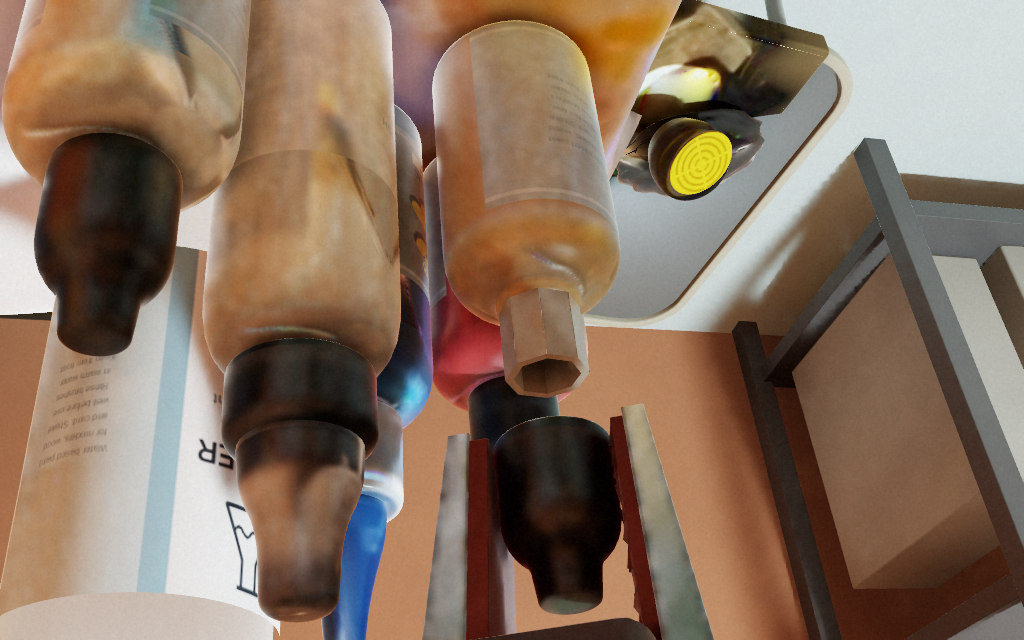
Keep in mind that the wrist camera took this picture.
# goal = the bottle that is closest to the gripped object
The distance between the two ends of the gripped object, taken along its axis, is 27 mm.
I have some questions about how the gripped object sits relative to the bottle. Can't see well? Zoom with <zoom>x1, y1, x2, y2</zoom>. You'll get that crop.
<zoom>340, 230, 750, 640</zoom>
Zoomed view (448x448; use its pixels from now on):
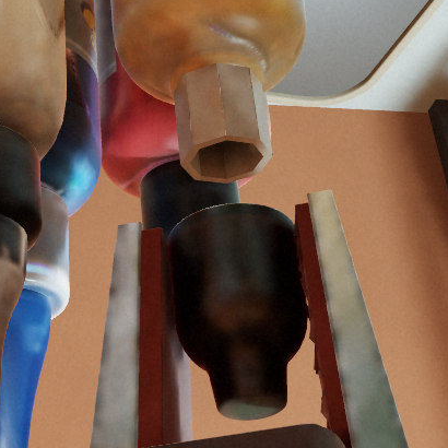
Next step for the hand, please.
Swing the gripped object's tail end 3° away from the viewer, pivoting on its leading end. Move the gripped object 4.9 mm away from the viewer. Then guide it straight on.
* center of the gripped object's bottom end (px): (231, 235)
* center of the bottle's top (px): (226, 160)
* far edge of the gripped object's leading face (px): (235, 266)
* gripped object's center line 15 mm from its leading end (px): (242, 327)
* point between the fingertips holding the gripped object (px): (236, 267)
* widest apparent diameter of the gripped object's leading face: 128 px
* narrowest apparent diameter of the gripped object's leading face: 64 px
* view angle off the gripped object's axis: 60°
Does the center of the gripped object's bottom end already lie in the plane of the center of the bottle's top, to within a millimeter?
no
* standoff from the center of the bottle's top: 16.2 mm
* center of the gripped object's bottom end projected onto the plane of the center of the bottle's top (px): (220, 145)
